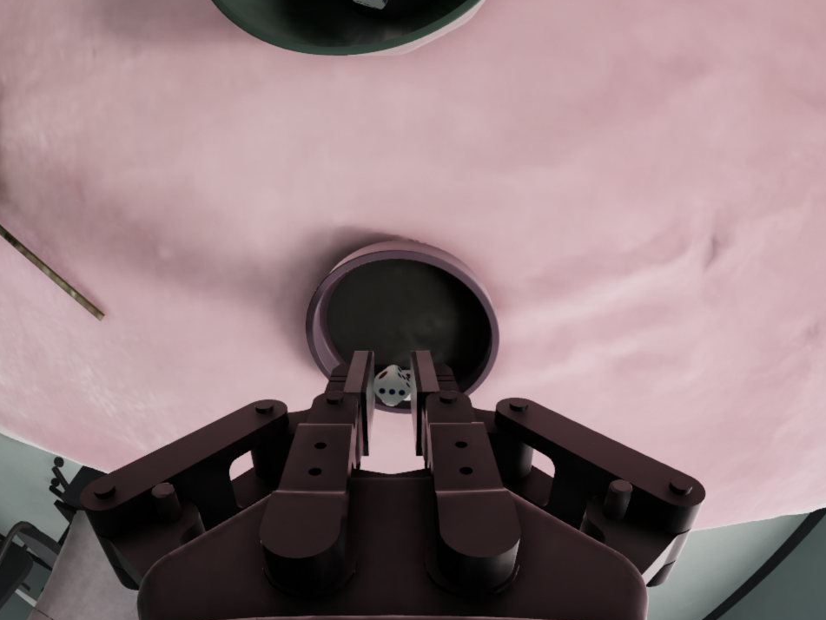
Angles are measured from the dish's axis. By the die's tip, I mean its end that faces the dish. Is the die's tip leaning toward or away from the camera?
It's leaning away from the camera.
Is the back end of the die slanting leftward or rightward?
It slants rightward.
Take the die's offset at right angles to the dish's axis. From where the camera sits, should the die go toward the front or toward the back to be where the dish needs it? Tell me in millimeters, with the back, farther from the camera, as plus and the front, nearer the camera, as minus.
-1 mm
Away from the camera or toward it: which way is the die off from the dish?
away
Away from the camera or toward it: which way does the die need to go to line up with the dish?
toward
